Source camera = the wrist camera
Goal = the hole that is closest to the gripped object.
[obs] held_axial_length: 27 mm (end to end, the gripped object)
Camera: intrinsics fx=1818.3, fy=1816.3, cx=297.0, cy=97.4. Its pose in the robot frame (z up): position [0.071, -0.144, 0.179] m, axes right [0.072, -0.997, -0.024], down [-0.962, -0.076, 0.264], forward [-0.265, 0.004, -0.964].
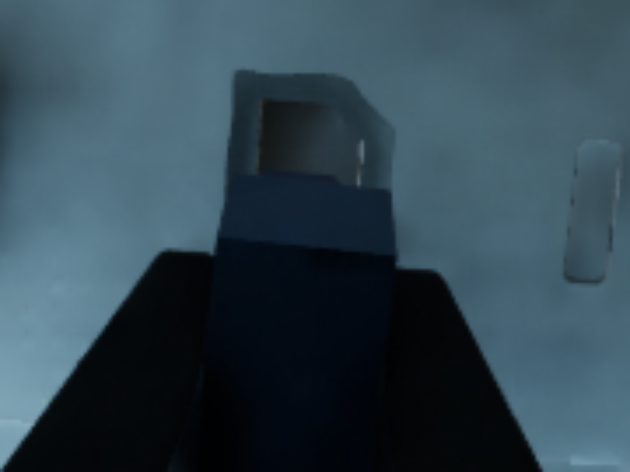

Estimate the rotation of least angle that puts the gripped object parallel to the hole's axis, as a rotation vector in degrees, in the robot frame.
[0, -3, 0]

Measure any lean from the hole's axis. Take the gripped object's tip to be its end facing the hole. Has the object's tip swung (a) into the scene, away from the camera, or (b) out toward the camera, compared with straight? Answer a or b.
a

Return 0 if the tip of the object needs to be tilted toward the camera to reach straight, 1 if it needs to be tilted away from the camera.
0

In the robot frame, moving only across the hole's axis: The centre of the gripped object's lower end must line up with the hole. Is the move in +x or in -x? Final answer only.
-x

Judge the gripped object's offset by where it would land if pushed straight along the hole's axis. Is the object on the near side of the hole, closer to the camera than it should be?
Yes

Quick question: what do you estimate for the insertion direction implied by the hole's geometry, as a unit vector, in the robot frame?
[0.00, 0.00, -1.00]

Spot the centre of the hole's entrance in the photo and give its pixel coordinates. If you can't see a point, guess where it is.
(306, 196)

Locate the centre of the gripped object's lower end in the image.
(300, 270)

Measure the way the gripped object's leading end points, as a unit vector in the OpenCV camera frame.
[0.03, -0.22, 0.98]

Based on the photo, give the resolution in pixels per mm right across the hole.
10.6

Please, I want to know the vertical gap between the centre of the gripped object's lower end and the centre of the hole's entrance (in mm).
24.5

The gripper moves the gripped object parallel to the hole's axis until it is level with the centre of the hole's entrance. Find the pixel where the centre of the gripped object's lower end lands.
(305, 177)

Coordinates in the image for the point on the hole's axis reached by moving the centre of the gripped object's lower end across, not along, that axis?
(300, 291)
